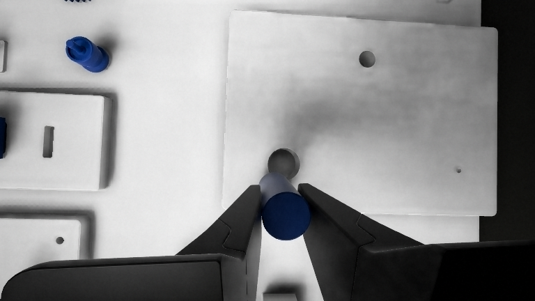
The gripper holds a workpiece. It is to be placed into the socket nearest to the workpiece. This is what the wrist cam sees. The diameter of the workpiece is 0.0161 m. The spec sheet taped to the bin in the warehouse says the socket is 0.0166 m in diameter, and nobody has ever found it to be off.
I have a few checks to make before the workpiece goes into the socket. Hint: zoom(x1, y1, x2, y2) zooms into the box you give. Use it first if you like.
zoom(210, 120, 330, 240)
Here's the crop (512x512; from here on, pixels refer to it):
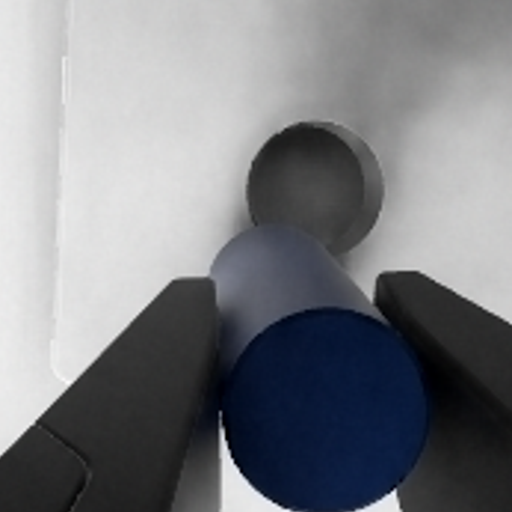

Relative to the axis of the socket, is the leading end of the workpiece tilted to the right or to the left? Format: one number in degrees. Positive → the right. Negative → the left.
0

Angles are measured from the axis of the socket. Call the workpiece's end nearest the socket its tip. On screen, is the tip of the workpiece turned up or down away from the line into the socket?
up

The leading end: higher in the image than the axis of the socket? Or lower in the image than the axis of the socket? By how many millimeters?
12 mm lower
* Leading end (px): [272, 290]
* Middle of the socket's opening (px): [315, 189]
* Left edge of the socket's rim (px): [247, 189]
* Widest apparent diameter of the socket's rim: 137 px
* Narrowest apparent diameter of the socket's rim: 134 px
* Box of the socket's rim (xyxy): [247, 120, 383, 258]
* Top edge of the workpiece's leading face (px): [273, 223]
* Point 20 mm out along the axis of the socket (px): [339, 193]

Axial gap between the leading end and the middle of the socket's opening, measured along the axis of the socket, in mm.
Hard to tell when looking along the axis: roughly 0 to 13 mm. A look from the side would help.
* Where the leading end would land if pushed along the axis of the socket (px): [270, 288]
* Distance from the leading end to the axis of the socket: 13 mm
